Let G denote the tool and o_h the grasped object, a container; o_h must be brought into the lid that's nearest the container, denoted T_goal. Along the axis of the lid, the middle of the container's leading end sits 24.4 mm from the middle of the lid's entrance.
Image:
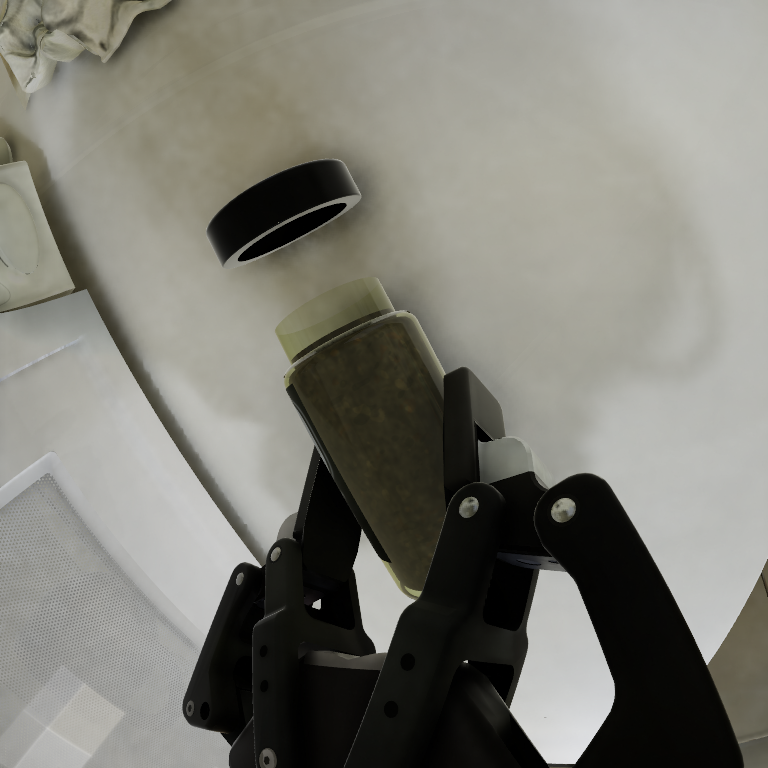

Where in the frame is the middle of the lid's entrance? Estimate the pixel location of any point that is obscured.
[292, 232]
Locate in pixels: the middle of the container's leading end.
[327, 306]
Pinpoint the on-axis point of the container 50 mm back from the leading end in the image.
[404, 455]
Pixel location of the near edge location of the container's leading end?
[320, 294]
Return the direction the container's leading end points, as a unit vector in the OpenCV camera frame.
[-0.46, -0.89, -0.03]
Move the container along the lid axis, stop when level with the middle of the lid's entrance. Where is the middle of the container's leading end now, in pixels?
[290, 235]
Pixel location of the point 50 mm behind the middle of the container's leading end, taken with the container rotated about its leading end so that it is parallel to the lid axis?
[398, 443]
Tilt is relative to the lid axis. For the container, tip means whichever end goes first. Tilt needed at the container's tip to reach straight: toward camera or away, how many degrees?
Toward, 15°
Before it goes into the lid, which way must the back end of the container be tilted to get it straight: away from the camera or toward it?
The back end must be tilted 15° away from the camera.
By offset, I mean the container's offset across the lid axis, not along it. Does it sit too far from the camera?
Yes.
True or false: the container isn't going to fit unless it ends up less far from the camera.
True
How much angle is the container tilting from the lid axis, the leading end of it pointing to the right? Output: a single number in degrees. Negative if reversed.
0
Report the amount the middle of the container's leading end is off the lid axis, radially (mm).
3 mm
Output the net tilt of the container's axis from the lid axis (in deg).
15°
